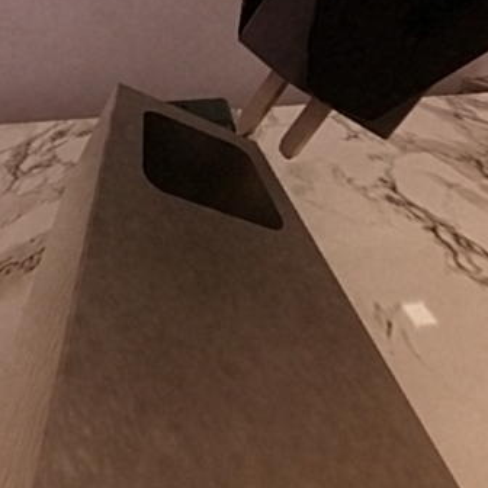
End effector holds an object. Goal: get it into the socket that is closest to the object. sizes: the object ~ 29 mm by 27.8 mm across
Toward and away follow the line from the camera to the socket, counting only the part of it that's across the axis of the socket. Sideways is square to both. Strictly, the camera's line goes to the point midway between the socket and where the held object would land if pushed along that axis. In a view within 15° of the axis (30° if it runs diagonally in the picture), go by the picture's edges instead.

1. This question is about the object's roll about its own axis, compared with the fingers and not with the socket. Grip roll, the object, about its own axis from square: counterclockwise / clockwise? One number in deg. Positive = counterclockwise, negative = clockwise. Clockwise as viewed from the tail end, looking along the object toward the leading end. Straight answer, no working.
1

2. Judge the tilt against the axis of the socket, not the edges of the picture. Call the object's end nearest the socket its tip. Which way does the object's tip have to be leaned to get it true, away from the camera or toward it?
Away

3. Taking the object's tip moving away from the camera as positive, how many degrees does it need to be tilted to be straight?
2°

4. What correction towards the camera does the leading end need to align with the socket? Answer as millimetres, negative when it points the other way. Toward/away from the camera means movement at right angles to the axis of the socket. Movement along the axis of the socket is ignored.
-1

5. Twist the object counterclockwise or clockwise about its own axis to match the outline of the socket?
clockwise

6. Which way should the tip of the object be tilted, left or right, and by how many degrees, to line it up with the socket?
Right, 3 degrees

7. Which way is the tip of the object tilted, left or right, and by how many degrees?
Left, 3 degrees

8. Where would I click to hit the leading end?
(261, 144)

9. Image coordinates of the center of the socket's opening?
(207, 162)

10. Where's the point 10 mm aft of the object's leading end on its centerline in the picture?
(288, 108)

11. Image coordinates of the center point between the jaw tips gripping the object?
(298, 70)

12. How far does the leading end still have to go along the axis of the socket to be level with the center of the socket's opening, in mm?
12 mm

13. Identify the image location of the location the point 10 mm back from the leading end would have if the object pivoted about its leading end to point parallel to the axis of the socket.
(286, 107)

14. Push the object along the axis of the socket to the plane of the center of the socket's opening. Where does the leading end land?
(235, 184)
